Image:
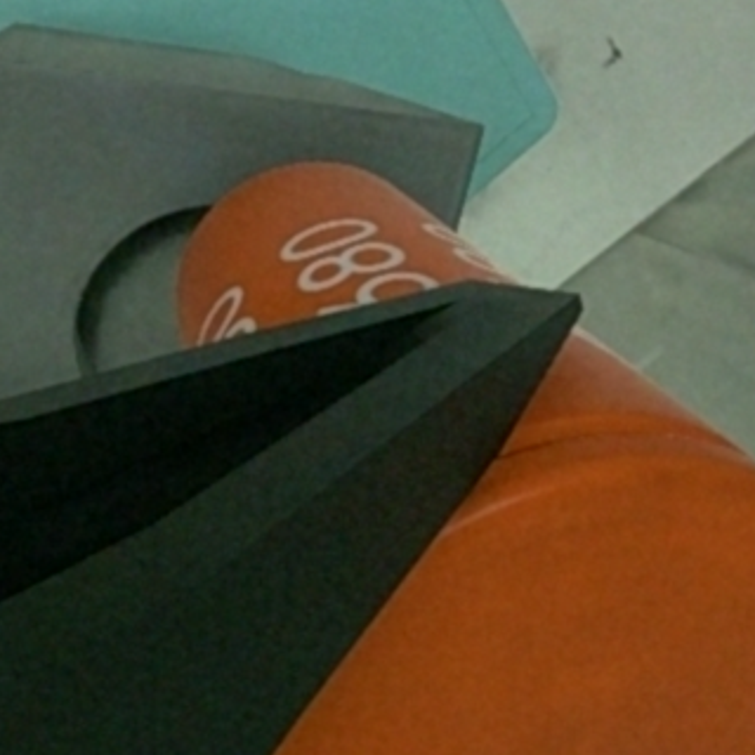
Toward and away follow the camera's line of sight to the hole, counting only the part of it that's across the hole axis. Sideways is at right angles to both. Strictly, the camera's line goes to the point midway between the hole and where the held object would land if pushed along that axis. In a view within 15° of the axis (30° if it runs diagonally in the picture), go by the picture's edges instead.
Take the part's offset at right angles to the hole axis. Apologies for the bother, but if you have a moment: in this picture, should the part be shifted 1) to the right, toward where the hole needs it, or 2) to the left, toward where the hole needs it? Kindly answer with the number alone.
2
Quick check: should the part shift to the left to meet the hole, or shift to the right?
It should shift to the left.
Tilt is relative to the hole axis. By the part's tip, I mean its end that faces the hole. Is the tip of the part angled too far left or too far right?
Too far right
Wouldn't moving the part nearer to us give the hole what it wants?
No
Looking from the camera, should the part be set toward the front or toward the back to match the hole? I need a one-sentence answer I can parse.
It should be set toward the back.
